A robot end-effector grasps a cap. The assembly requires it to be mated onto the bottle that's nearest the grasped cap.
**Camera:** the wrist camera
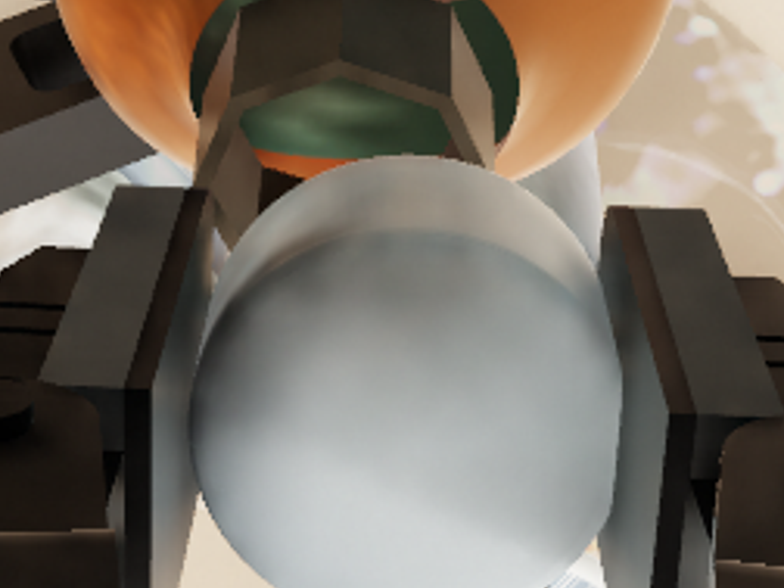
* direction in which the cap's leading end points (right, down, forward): [0.05, -0.38, 0.92]
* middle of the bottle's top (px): [343, 187]
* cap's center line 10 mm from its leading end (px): [407, 398]
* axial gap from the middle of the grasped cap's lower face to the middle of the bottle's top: 18.6 mm

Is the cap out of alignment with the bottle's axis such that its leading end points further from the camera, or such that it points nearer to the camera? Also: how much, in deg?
further, 17 degrees

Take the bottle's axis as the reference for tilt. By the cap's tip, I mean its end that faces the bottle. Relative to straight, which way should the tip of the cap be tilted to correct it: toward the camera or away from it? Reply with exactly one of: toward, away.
toward
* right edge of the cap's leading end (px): [609, 346]
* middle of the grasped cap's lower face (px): [407, 341]
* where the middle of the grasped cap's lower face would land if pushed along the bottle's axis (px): [408, 190]

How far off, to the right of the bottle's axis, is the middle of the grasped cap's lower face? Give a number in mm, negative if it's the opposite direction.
5.2

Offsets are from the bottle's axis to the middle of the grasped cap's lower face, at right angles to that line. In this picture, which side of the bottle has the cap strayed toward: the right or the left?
It has strayed toward the right.
